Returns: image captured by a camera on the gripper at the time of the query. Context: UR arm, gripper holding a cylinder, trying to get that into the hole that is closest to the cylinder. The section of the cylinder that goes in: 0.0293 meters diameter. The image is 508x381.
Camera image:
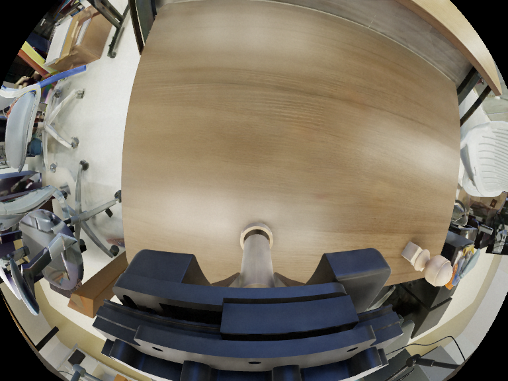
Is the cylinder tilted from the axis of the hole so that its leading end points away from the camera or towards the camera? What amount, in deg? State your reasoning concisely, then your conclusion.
Leading end at [256, 245]
50 mm back along its center line: [257, 269]
If it were straight, that would be at [258, 267]
The difference has a component of 1.9 px away from the camera
At about 0.88 px/mm, that's 1.9 / 0.88 = 2.2 mm
Its back end leans asin(2.2 / 50) = 3° that way, so its leading end points towards the camera
Answer: 3° towards

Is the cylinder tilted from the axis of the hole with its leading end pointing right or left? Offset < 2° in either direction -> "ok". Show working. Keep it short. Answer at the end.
Leading end at [256, 245]
50 mm back along its center line: [257, 269]
If it were straight, that would be at [258, 267]
The difference has a component of 1.3 px left
At about 1.08 px/mm, that's 1.3 / 1.08 = 1.2 mm
Its back end leans asin(1.2 / 50) = 1° that way, so its leading end points right
Answer: ok

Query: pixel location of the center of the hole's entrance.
[256, 241]

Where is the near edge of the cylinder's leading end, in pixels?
[256, 234]

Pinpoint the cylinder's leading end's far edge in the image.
[257, 255]

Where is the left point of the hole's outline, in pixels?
[243, 242]

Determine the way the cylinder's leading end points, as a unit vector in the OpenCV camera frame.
[0.01, -0.19, 0.98]

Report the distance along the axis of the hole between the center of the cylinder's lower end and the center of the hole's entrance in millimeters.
Unclear at this size: roughly 6 to 30 mm. A closer look would help.

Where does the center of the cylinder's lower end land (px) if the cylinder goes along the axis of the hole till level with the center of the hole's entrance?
[256, 241]
